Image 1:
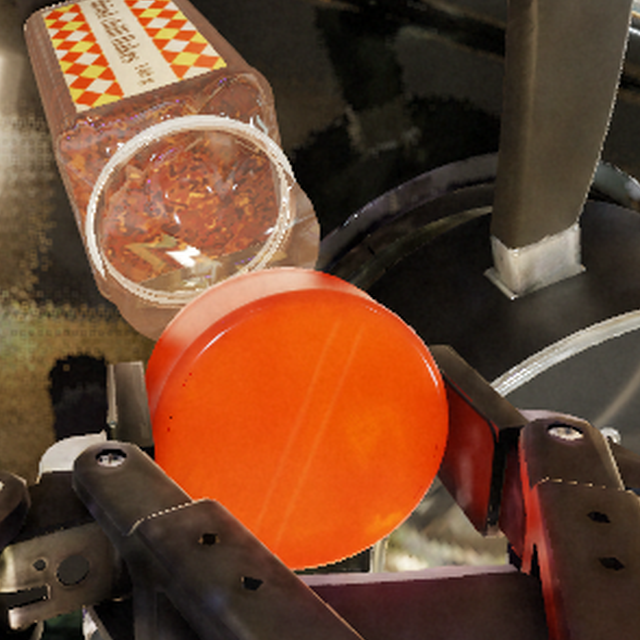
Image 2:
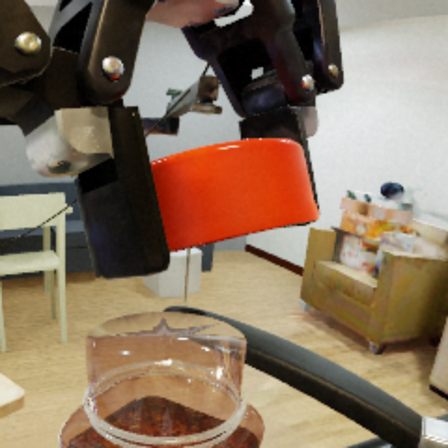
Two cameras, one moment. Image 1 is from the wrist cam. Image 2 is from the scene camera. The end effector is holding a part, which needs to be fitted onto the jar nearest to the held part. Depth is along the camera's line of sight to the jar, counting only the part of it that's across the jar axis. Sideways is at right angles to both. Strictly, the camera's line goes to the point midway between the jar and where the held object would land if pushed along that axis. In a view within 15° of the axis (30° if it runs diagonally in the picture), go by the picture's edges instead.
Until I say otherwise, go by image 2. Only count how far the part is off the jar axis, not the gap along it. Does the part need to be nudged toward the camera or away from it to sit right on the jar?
Away from it
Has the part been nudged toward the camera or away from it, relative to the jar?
Toward it
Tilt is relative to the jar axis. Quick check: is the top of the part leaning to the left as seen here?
Yes.
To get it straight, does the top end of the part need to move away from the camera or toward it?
Toward
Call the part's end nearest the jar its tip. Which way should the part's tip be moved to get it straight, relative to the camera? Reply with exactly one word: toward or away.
away
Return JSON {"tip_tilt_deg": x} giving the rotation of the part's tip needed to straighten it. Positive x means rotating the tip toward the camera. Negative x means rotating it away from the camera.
{"tip_tilt_deg": -12}
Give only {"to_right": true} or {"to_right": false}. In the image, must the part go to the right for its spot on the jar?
{"to_right": false}
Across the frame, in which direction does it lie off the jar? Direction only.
right
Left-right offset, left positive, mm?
-13.3 mm
